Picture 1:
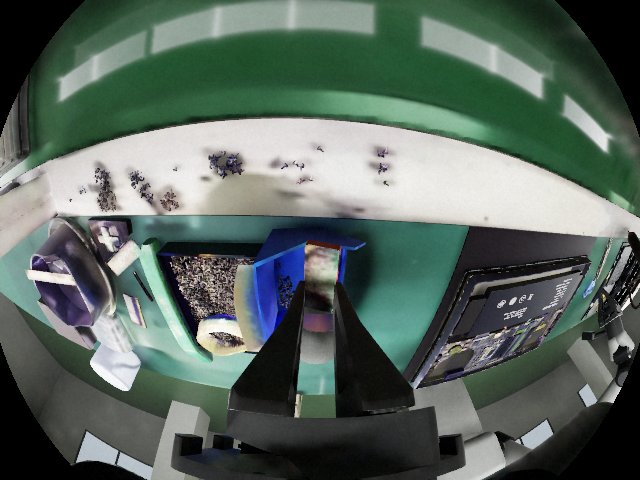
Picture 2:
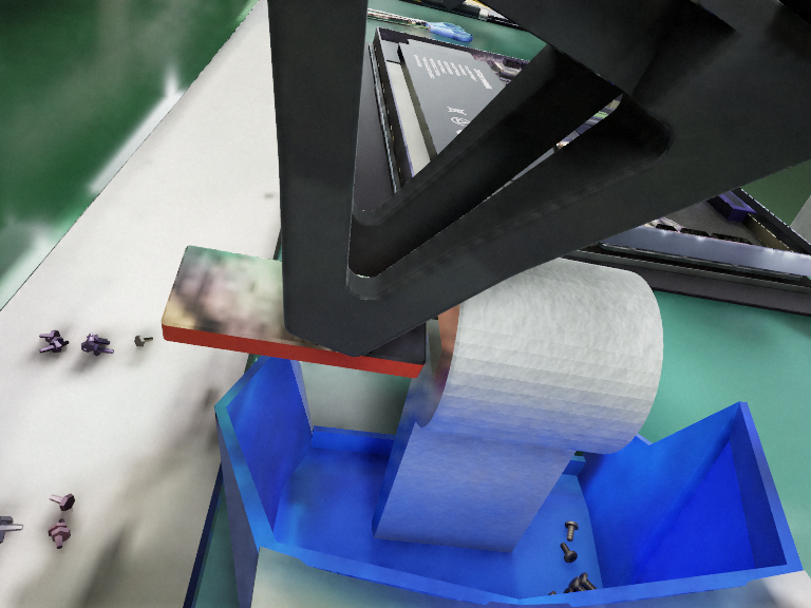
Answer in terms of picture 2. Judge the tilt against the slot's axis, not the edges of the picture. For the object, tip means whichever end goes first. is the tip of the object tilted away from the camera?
yes
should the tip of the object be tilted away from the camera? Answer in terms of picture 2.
no
